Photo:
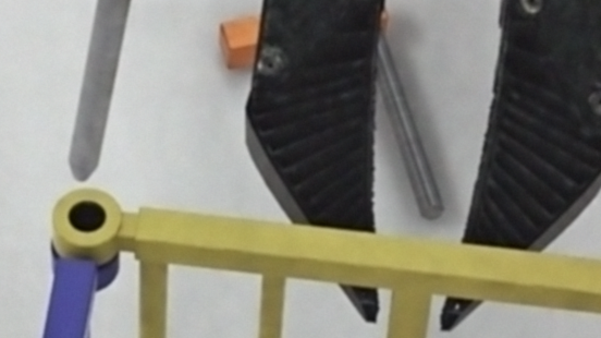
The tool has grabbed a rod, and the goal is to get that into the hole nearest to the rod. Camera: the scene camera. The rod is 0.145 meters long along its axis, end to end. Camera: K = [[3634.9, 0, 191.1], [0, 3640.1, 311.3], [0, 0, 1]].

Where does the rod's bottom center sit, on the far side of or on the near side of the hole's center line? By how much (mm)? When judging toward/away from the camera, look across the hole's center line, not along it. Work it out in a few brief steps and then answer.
Bottom at (80, 174), hole at (87, 216)
Gap along the axis ≈ 27.2 mm
Pushed straight in, it lands at (82, 251)
Its miss has a component of 34.5 px to the near side
Scale that way ≈ 4.24 px/mm
Offset = 34.5 / 4.24 = 8.1 mm
=> 8.1 mm to the near side
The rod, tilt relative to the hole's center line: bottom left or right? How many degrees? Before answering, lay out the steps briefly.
Bottom at (80, 174)
50 mm back along its center line: (109, 24)
If it were straight, that would be at (78, 19)
The difference has a component of 30.7 px right
At about 5.56 px/mm, that's 30.7 / 5.56 = 5.5 mm
Its upper end leans asin(5.5 / 50) = 6° that way, so its bottom points left
=> 6° left
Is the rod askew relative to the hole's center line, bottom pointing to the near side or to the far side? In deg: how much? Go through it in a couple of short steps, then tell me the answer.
If it were straight, the rod would be seen about 34° from end-on
It's seen about 33° from end-on
Its upper end leans 34 - 33 = 1° to the near side, so its bottom points to the far side
=> 1° to the far side
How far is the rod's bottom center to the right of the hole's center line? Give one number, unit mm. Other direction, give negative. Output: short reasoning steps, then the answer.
Bottom at (80, 174), hole at (87, 216)
Gap along the axis ≈ 27.2 mm
Pushed straight in, it lands at (82, 251)
Its miss has a component of 5.6 px left
Scale that way ≈ 5.04 px/mm
Offset = 5.6 / 5.04 = 1.1 mm
=> -1.1
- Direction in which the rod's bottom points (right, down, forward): [-0.13, 0.51, 0.85]
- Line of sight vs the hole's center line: 33°
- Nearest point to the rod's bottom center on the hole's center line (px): (86, 139)
